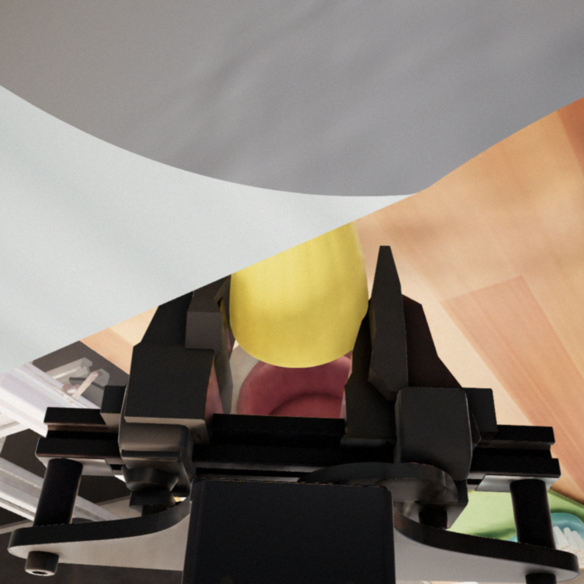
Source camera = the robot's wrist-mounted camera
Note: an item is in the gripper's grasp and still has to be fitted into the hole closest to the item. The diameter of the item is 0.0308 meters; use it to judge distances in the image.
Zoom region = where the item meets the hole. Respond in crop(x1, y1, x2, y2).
crop(190, 180, 530, 520)
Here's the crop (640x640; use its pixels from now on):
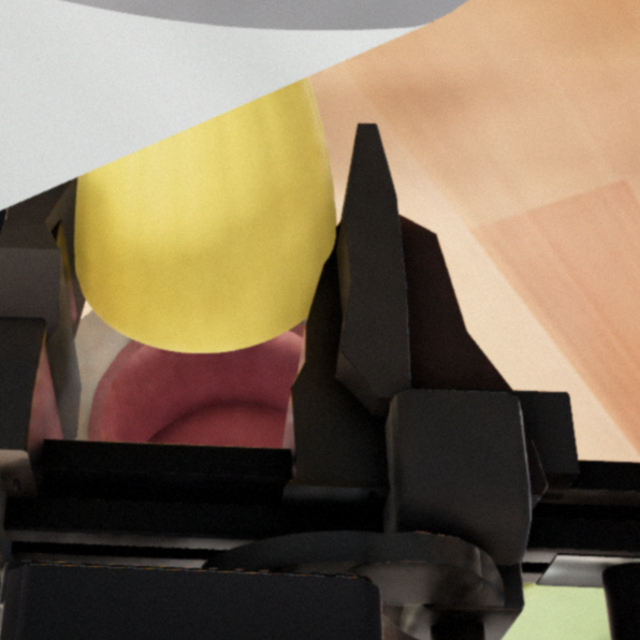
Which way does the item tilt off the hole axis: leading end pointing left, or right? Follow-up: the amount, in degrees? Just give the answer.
left, 1.4°
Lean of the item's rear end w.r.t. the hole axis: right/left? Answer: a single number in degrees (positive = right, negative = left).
1.4
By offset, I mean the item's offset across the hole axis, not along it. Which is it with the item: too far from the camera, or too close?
Too far from the camera, 3.8 mm.
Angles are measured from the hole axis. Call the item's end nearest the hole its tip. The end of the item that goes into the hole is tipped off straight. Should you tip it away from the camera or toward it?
away
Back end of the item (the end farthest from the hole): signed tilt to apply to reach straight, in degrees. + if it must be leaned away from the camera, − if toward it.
-9.8°
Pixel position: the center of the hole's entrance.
(224, 418)
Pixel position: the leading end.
(207, 269)
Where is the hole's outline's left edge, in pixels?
(101, 430)
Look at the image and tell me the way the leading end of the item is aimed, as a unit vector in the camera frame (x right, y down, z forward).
[0.06, 0.76, 0.65]
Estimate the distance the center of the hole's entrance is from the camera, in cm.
17.8 cm
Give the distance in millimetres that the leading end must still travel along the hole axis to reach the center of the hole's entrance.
28.6 mm
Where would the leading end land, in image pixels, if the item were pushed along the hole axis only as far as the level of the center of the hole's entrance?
(219, 394)
